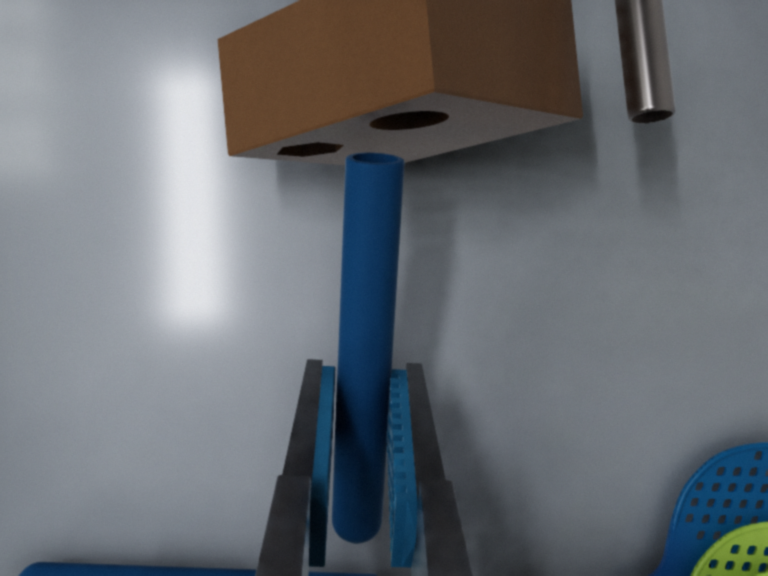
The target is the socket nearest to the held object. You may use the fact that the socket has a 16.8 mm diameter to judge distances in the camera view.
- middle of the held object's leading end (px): [375, 158]
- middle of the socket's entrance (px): [409, 120]
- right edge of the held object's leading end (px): [404, 159]
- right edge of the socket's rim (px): [449, 116]
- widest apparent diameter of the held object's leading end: 59 px
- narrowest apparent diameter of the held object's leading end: 12 px
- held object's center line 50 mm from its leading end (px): [364, 375]
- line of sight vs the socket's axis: 78°
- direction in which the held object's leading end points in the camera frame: [0.05, -0.94, -0.35]
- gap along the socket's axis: 8 mm
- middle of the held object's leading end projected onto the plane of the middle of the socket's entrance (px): [371, 121]
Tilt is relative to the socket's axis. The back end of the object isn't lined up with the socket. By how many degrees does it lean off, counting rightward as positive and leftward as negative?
-9°
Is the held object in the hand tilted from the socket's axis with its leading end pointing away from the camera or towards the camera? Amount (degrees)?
towards, 22°
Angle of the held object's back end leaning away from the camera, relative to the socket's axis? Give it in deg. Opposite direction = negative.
22
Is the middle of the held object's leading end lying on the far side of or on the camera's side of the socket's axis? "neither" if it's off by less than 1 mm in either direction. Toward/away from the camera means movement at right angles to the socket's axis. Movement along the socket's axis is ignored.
camera's side
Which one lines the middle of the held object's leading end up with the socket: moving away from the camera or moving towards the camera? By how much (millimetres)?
away, 3 mm
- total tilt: 23°
